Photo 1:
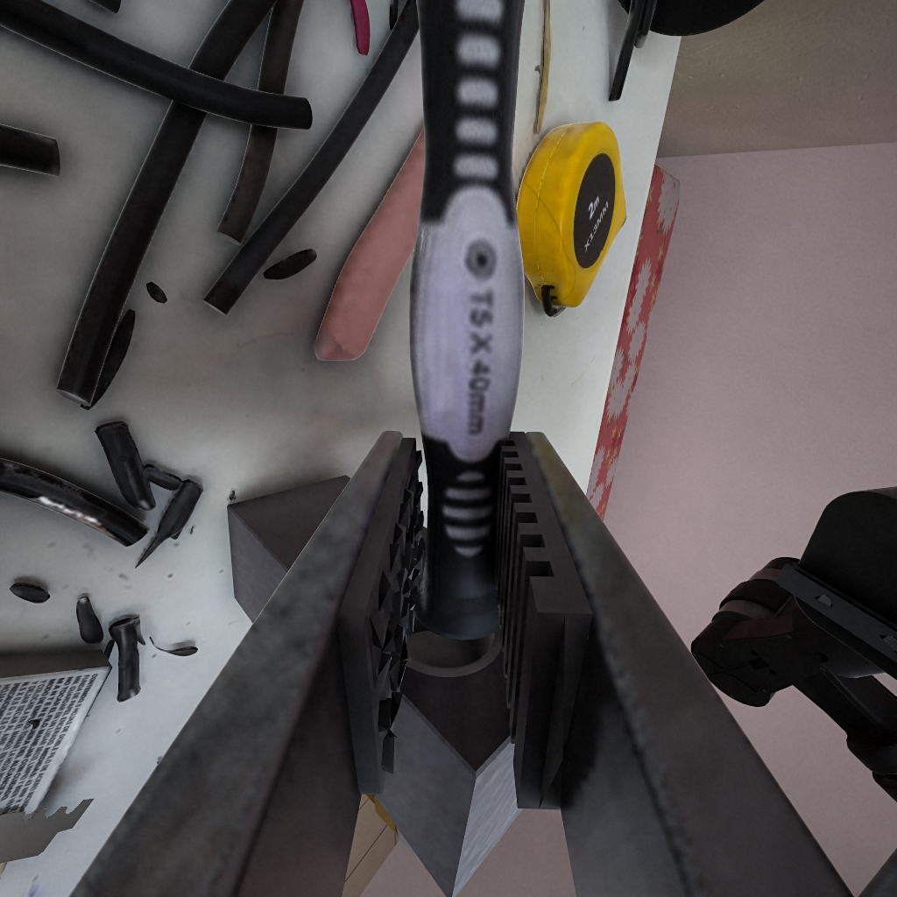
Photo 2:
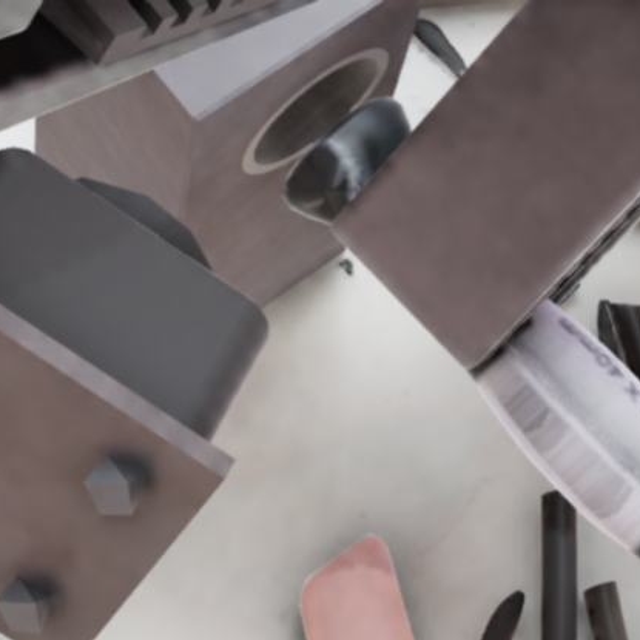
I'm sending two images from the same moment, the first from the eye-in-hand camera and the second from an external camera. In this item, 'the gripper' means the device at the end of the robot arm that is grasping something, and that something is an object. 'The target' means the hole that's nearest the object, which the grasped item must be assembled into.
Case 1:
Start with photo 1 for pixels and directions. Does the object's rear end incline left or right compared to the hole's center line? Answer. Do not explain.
Left
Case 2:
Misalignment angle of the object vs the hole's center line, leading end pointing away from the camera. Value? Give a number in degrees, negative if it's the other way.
1
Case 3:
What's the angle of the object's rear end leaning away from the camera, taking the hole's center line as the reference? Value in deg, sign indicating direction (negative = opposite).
-1
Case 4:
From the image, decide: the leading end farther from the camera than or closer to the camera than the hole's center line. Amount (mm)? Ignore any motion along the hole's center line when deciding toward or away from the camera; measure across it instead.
Closer, 0.1 mm
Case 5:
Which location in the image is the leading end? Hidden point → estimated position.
[462, 607]
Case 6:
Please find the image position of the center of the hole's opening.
[442, 624]
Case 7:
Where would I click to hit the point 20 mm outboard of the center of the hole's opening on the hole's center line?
[455, 530]
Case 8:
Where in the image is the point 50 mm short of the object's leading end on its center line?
[467, 317]
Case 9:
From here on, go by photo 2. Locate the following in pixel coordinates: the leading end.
[330, 139]
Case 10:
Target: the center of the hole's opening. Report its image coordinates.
[316, 112]
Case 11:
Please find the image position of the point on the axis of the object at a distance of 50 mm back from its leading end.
[610, 443]
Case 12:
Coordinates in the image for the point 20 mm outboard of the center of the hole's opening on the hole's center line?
[417, 234]
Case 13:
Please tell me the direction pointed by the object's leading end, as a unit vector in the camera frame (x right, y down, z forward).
[-0.67, -0.73, 0.10]
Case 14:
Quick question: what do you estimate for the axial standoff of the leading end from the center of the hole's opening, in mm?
4.7 mm
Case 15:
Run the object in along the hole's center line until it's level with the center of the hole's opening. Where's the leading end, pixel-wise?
[306, 110]
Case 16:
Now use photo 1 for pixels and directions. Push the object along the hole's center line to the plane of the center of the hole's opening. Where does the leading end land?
[459, 627]
